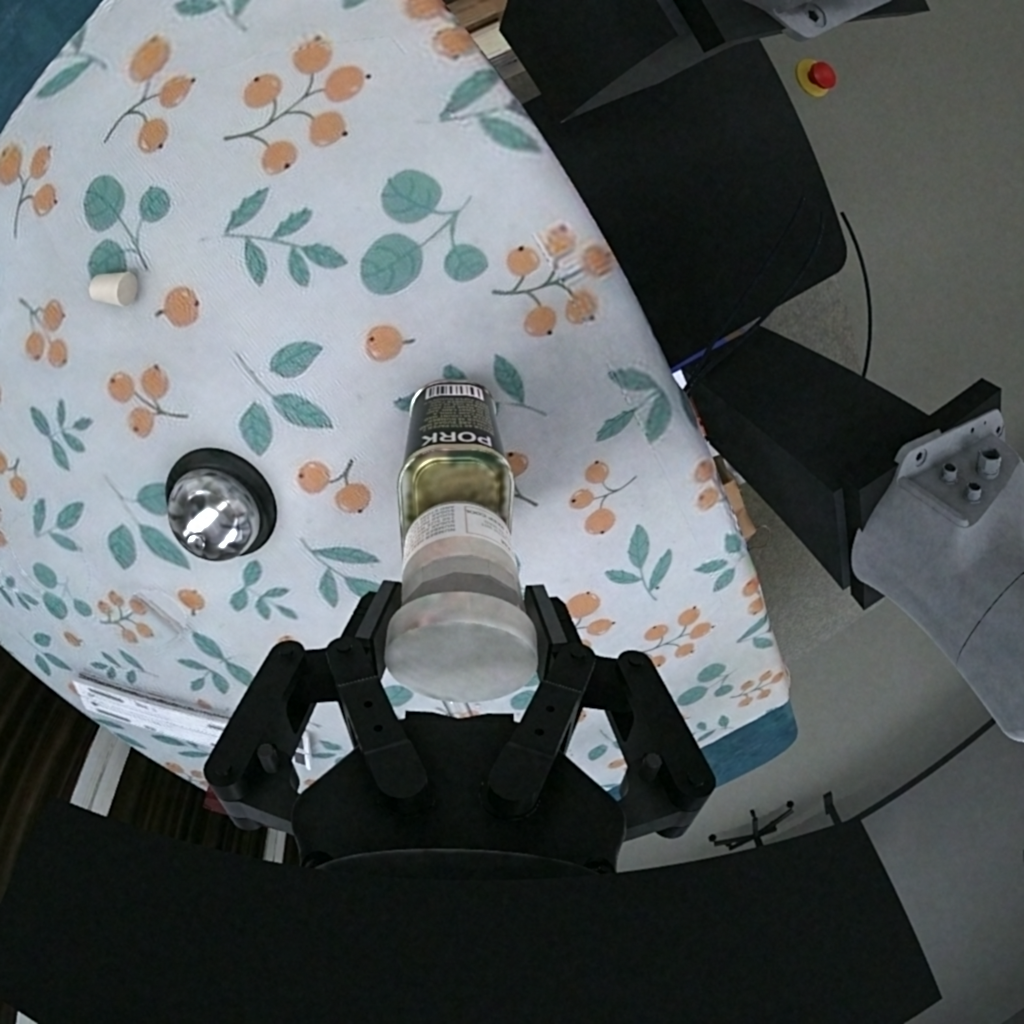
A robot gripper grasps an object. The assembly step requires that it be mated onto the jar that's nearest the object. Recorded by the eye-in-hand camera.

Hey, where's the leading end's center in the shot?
(461, 639)
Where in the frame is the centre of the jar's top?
(462, 620)
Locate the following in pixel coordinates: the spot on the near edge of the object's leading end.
(457, 591)
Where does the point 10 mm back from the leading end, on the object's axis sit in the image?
(461, 661)
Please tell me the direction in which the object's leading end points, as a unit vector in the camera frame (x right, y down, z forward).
[-0.04, -0.65, 0.76]
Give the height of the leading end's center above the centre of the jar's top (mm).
9.8 mm
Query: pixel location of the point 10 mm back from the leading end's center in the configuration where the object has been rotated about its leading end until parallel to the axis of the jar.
(463, 659)
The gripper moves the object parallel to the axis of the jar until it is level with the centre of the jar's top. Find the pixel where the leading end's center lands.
(460, 620)
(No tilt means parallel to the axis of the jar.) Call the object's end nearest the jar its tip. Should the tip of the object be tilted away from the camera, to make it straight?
Yes
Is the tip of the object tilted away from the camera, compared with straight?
No
